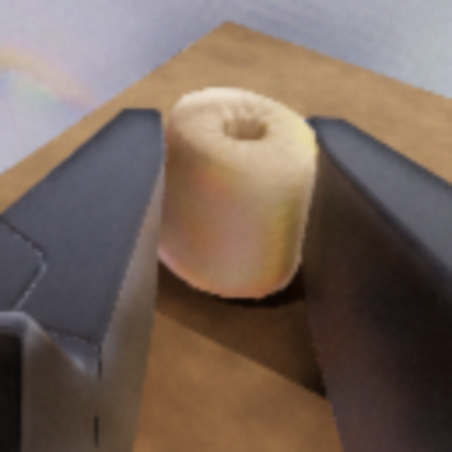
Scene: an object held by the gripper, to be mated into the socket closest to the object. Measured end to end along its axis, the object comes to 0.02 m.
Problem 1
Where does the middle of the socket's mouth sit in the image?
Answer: (237, 264)
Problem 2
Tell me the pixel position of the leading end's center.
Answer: (222, 247)
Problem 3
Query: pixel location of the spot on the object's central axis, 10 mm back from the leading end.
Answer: (232, 189)
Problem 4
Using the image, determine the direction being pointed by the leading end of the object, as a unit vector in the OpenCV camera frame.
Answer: [-0.08, 0.76, 0.64]
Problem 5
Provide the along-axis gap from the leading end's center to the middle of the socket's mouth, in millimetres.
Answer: 4.3
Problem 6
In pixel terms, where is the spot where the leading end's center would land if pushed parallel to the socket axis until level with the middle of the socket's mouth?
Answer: (219, 279)
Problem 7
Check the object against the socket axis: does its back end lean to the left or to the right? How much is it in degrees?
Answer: 2° right
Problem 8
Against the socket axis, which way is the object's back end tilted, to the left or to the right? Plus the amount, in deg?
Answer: 2° right
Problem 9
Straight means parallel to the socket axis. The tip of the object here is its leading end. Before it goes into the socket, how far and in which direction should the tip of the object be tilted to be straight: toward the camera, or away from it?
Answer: 16° toward the camera
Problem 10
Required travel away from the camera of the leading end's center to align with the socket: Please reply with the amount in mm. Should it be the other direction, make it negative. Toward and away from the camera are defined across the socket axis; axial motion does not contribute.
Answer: 2.9
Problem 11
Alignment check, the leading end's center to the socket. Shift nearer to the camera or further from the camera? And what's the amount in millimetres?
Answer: 2.9 mm further
